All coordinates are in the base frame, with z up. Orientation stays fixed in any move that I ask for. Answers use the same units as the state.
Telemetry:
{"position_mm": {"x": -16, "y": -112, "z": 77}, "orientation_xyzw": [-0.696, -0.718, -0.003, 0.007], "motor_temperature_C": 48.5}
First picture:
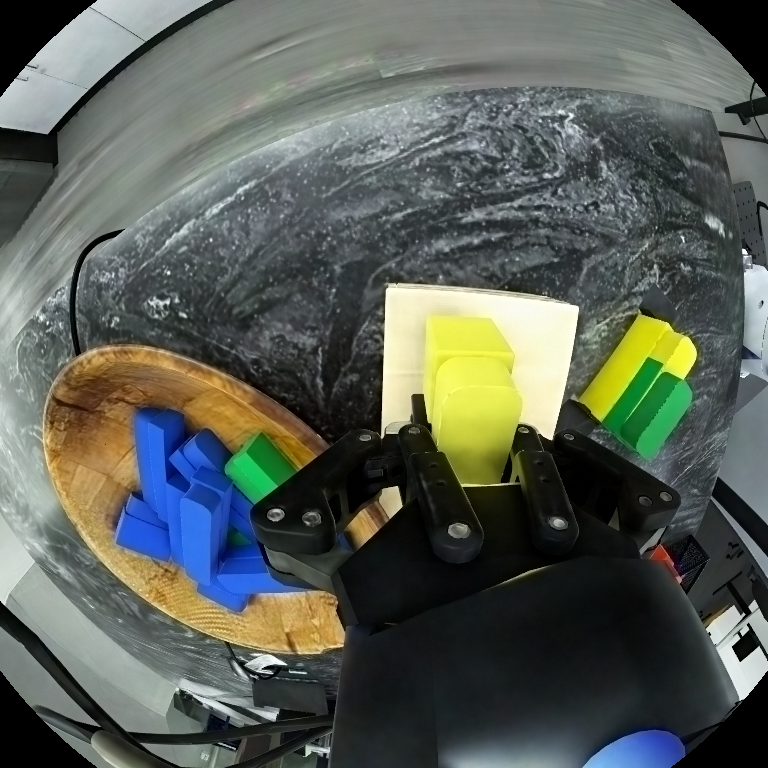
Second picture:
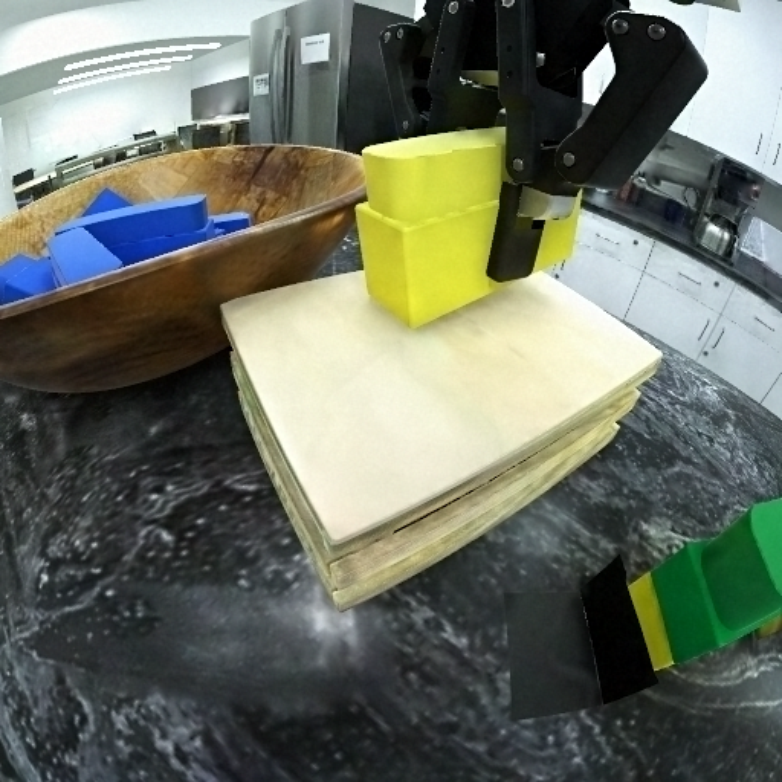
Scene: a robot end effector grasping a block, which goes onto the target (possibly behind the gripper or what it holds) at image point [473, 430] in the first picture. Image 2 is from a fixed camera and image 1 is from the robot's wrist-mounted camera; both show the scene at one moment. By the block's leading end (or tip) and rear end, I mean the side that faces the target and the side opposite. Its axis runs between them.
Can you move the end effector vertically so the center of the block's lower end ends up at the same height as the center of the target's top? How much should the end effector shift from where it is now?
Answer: {"x": 0, "y": 0, "z": -10}
